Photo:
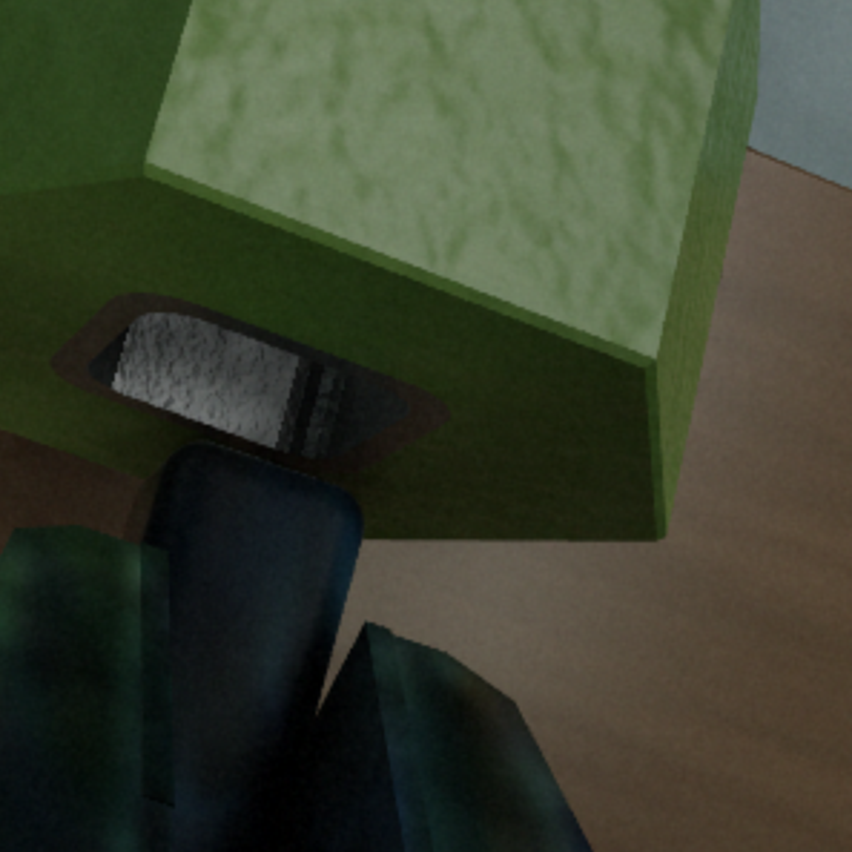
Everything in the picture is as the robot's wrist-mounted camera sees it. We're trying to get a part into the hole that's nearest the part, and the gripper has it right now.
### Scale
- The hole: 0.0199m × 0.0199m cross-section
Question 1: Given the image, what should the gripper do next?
Roll the part 3.8° clockwise, as seen from its tail end. Shift the part 3 mm left and 13 mm closer to the camera. Then guide it straight in.

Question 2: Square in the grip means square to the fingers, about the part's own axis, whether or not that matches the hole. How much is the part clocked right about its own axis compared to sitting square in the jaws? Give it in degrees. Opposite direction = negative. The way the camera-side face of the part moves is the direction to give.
-1.3

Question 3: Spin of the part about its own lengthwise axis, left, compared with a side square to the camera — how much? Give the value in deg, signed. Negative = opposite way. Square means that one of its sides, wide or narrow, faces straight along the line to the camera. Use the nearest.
-11.4
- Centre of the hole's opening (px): [243, 389]
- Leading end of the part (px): [256, 479]
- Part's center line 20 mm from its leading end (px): [183, 736]
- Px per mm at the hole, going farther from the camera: 4.7
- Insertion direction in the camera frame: [0.25, -0.91, 0.33]
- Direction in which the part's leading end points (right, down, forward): [0.26, -0.91, 0.33]
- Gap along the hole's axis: 2 mm
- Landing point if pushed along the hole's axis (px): [263, 452]
